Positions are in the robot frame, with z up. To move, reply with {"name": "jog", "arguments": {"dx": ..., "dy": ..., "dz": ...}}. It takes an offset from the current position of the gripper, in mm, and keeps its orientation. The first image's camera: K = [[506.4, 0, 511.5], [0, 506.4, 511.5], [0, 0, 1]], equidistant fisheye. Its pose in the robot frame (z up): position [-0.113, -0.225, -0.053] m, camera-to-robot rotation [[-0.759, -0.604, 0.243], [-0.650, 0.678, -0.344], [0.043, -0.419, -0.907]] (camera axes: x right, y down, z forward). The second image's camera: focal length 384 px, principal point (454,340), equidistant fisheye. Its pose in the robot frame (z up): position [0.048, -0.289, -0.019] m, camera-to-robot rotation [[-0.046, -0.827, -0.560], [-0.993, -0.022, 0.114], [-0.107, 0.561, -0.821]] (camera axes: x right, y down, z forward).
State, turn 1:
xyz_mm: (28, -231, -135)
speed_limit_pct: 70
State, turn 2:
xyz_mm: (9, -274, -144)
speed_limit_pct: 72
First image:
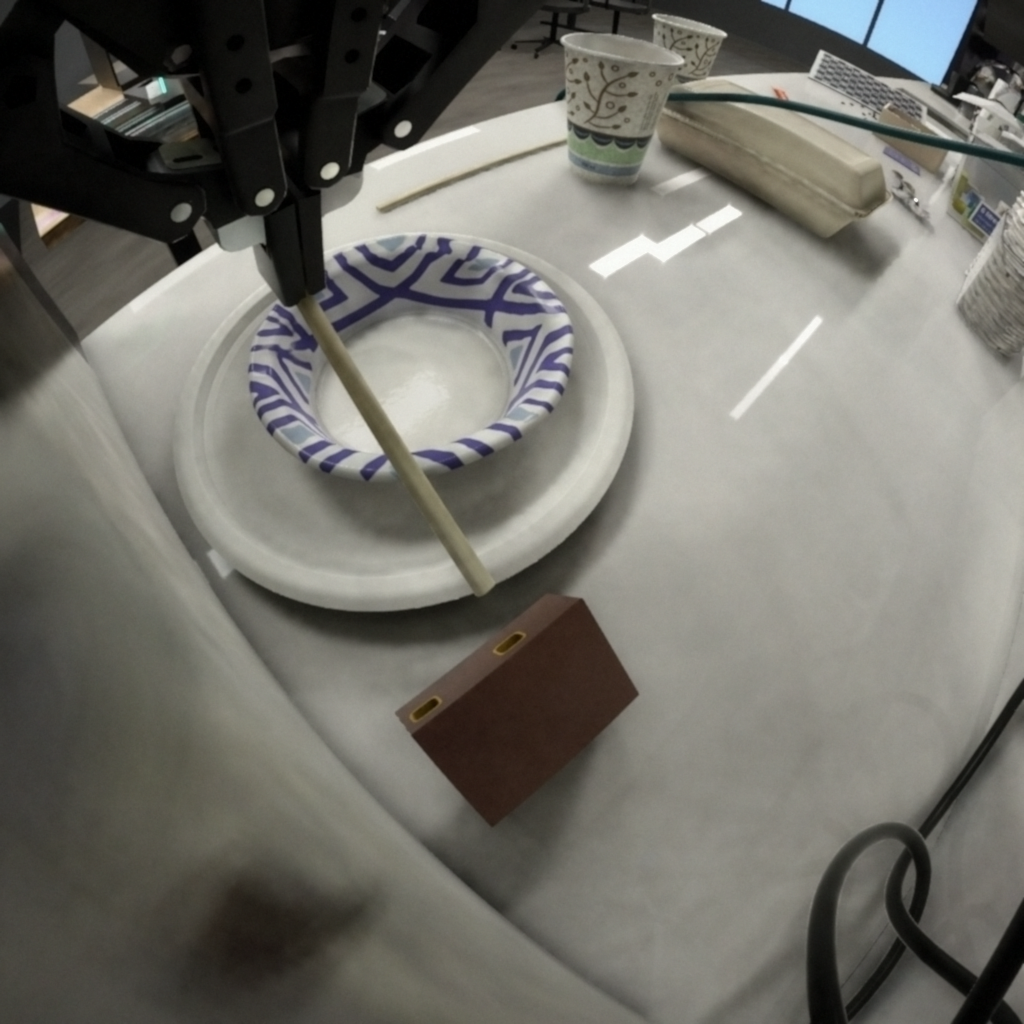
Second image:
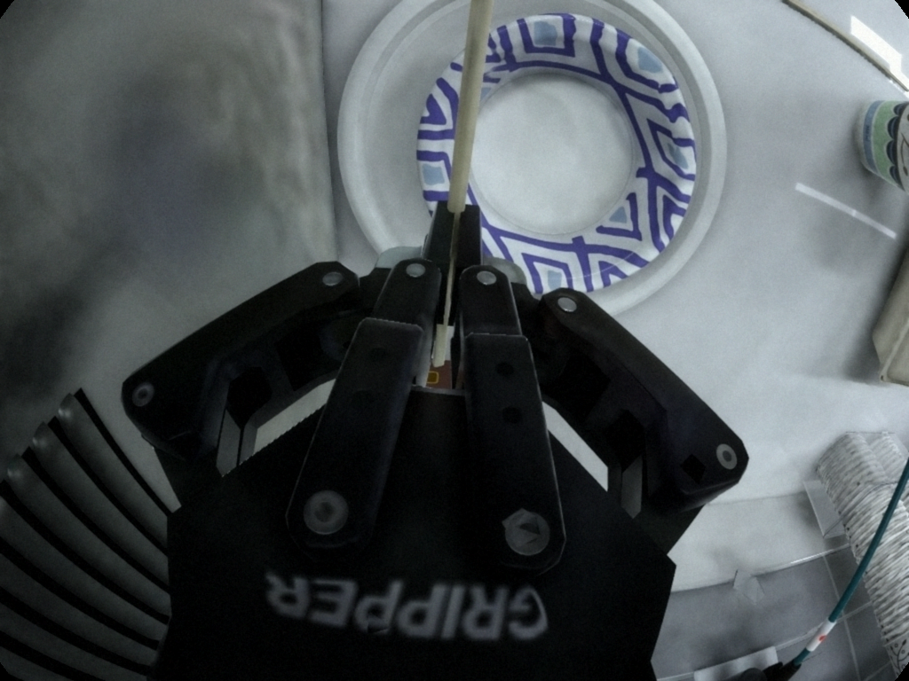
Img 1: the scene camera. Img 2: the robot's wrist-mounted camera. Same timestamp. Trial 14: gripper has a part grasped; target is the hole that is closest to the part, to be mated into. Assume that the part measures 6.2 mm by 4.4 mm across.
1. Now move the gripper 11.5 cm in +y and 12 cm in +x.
{"name": "jog", "arguments": {"dx": 120, "dy": 115, "dz": 0}}
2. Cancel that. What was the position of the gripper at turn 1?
(28, -231, -135)
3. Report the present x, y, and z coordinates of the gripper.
(9, -274, -144)
